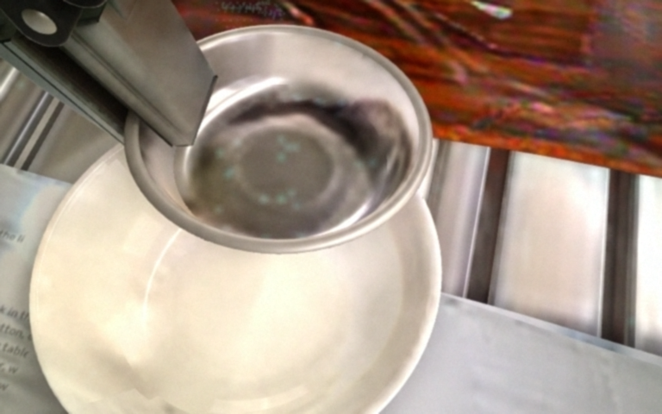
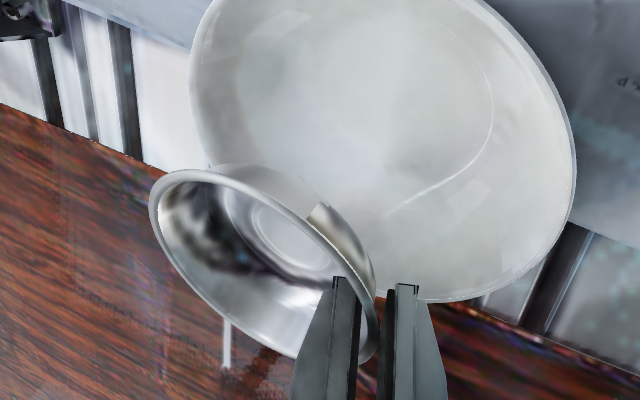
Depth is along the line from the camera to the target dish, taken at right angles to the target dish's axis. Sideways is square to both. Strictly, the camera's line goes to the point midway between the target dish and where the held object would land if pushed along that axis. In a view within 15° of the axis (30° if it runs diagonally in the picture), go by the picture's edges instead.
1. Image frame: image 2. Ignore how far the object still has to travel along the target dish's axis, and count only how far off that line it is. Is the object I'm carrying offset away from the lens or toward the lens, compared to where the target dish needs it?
It's offset away from the lens.
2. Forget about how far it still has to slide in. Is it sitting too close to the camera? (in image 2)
No
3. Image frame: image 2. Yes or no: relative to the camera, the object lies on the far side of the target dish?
Yes
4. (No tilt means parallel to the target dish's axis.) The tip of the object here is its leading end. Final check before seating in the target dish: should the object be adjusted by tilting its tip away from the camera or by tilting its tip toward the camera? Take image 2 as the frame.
It should be adjusted by tilting its tip 9° away from the camera.
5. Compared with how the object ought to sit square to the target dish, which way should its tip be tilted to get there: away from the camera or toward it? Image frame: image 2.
Away from the camera
